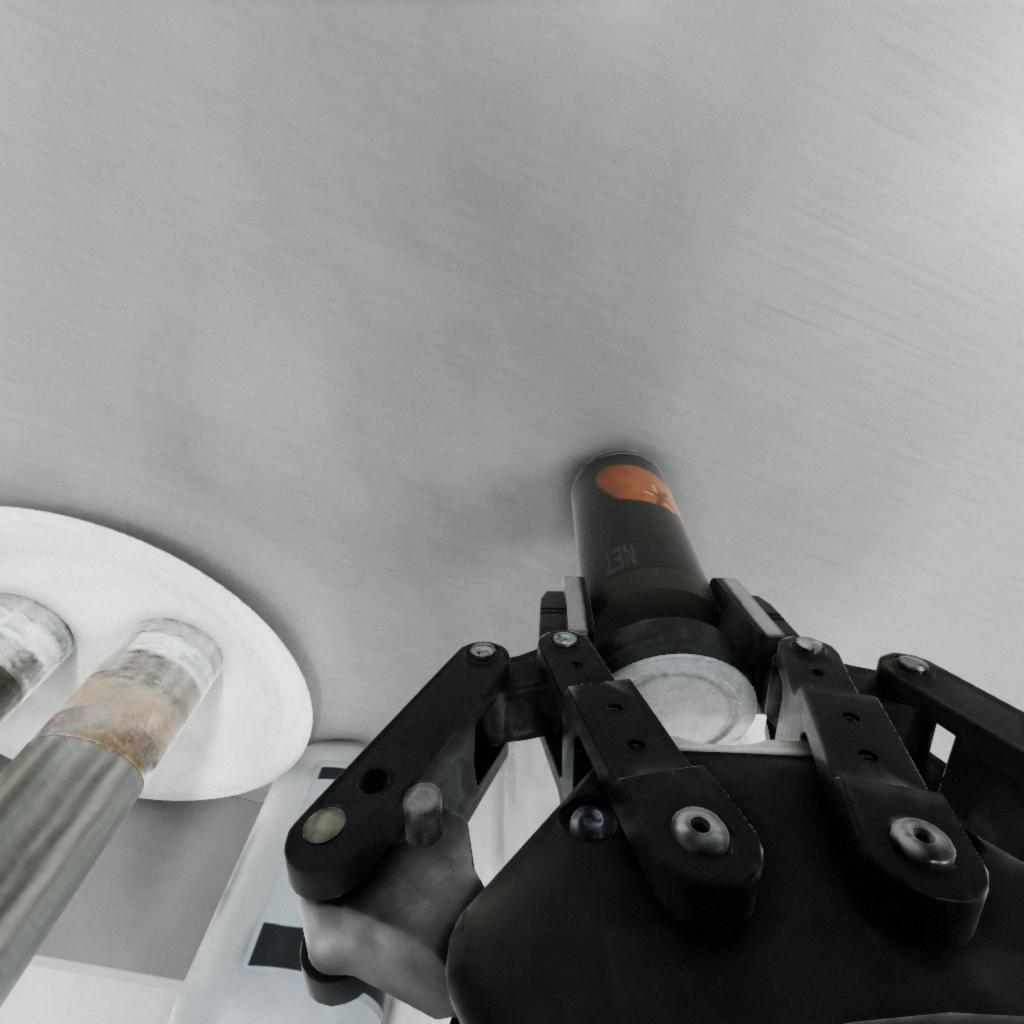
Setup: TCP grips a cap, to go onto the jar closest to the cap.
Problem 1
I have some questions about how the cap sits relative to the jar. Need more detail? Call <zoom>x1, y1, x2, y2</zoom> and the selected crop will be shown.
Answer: <zoom>510, 460, 800, 750</zoom>
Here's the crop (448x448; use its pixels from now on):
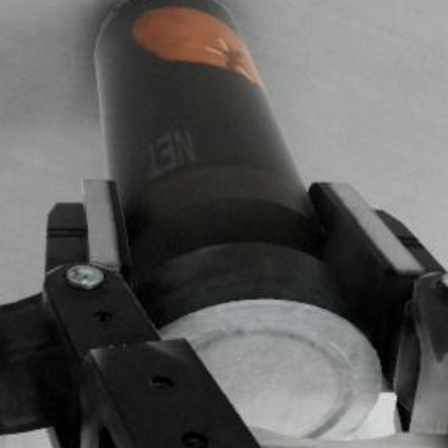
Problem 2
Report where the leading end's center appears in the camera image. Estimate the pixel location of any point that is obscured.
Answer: (234, 330)
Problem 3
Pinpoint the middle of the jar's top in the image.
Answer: (224, 280)
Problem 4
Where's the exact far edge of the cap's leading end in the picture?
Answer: (252, 404)
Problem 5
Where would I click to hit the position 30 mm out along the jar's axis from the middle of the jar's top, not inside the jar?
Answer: (259, 419)
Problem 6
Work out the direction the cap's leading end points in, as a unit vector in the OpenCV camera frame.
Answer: [0.04, -0.52, 0.85]
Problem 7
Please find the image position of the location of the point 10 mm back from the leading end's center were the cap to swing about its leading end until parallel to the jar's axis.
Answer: (246, 379)
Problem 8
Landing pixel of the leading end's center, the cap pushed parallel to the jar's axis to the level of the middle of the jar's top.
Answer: (218, 268)
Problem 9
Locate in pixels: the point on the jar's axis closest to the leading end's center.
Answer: (240, 343)
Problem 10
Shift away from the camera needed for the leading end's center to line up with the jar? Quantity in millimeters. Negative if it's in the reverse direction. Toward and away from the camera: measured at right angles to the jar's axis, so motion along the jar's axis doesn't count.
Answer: 3.4
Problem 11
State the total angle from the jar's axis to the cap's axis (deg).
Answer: 0.6
